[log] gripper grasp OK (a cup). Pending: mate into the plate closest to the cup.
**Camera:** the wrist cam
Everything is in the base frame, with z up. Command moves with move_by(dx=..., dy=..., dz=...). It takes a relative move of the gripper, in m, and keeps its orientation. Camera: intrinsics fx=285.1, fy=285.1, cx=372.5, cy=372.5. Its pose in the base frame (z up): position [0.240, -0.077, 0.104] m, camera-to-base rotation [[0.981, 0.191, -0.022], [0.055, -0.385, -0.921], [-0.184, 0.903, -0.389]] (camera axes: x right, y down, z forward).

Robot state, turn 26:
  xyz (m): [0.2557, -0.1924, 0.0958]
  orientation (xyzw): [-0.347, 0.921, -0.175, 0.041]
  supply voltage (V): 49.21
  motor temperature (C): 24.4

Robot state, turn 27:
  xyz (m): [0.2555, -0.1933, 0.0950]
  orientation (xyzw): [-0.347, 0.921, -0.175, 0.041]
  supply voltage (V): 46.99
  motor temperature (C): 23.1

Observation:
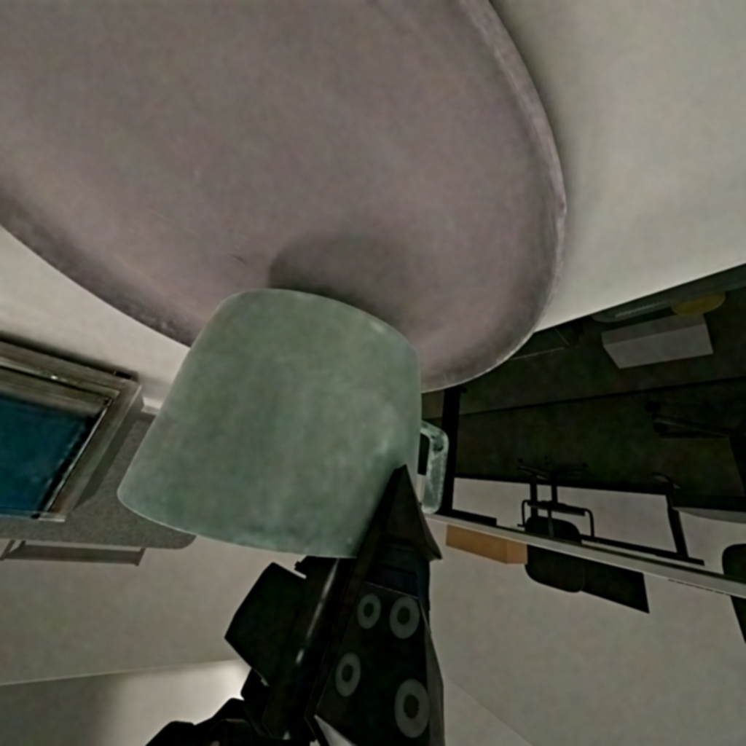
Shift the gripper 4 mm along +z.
move_by(dx=0.0000, dy=0.0000, dz=0.0040)

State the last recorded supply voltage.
46.99 V

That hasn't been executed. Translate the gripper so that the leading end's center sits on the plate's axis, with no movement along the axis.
move_by(dx=-0.0293, dy=0.0081, dz=0.0000)
